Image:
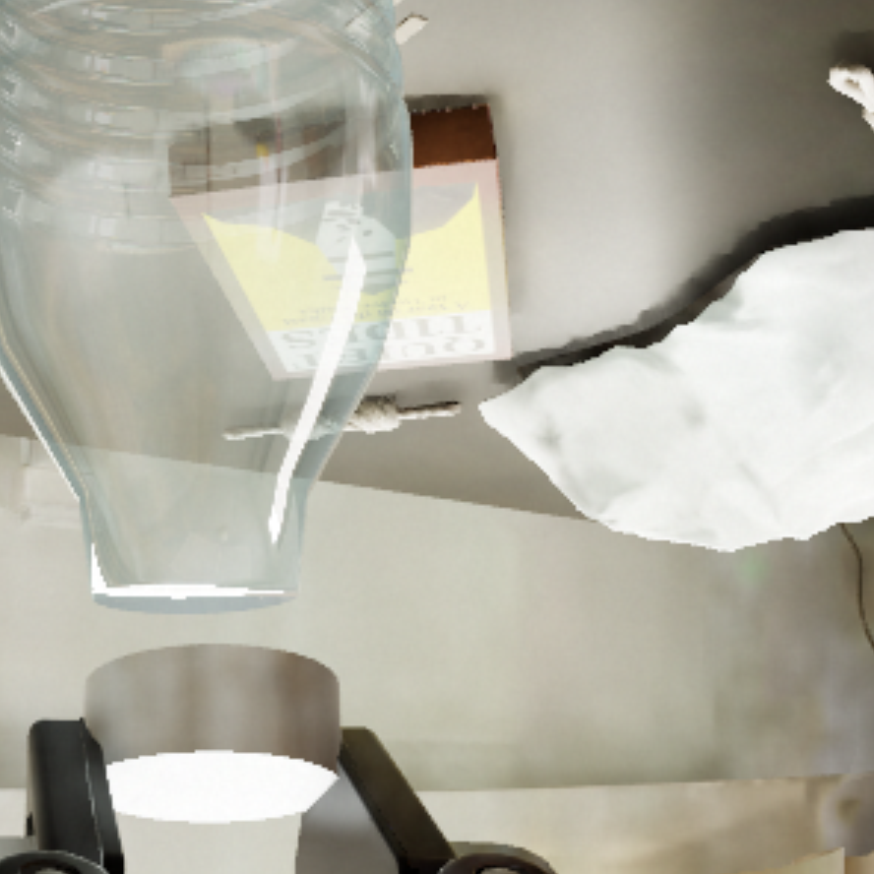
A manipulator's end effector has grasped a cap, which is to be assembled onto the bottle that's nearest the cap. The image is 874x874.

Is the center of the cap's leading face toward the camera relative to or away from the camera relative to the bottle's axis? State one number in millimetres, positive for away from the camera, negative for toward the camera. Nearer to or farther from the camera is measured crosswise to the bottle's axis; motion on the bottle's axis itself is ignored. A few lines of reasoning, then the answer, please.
Leading end at [211, 689], bottle at [195, 596]
Gap along the axis ≈ 11.6 mm
Pushed straight on, it lands at [209, 590]
Its miss has a component of 6.0 px toward the camera
Scale that way ≈ 1.53 px/mm
Offset = 6.0 / 1.53 = 3.9 mm
Final answer: -3.9
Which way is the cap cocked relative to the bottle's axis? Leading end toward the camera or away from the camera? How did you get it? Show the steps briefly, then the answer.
If it were straight, the cap would be seen about 83° from end-on
It's seen about 71° from end-on
Its rear end leans 83 - 71 = 12° toward the camera, so its leading end points away from the camera
Final answer: Away
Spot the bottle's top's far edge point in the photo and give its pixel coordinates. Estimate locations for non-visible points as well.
[196, 614]
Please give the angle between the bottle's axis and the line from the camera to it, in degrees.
80 degrees
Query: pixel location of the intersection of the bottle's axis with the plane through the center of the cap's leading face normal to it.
[197, 693]
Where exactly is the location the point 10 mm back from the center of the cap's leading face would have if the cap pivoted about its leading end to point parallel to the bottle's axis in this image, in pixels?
[212, 776]
